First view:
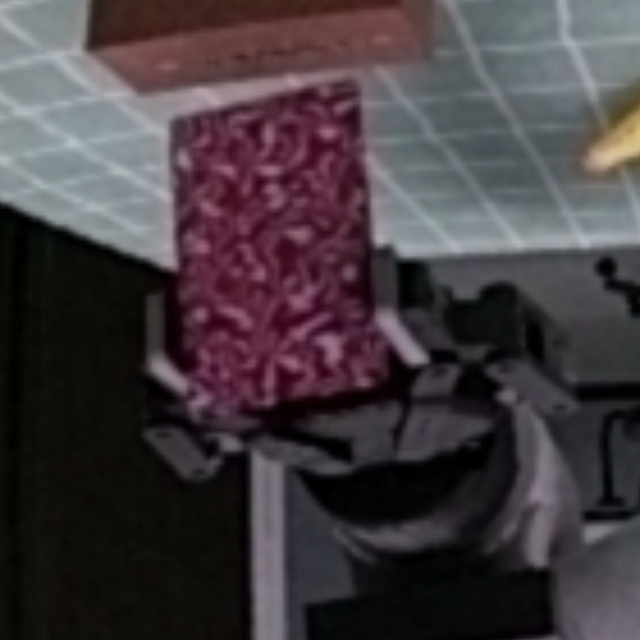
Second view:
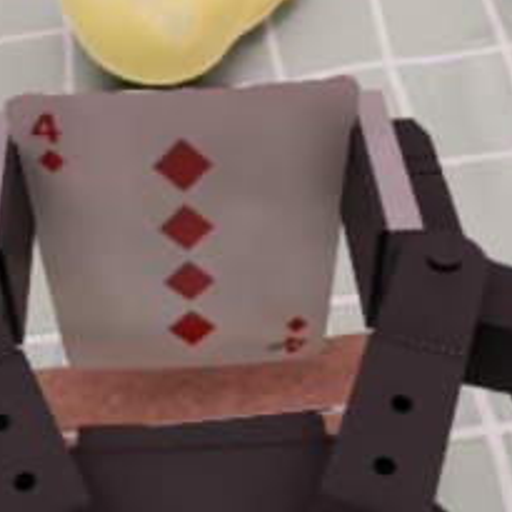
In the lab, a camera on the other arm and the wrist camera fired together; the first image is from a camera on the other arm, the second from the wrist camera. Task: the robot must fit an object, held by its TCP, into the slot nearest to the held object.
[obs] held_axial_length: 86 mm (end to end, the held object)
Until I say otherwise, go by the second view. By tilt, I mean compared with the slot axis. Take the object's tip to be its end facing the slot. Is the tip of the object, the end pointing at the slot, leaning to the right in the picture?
No
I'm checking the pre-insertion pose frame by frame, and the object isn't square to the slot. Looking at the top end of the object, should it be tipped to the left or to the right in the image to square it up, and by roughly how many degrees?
To the left, about 6°
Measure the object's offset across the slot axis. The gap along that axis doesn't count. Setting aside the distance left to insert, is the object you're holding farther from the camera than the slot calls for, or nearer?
Farther
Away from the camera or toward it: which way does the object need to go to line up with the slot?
toward
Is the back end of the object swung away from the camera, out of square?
No
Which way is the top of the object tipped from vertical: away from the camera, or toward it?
toward
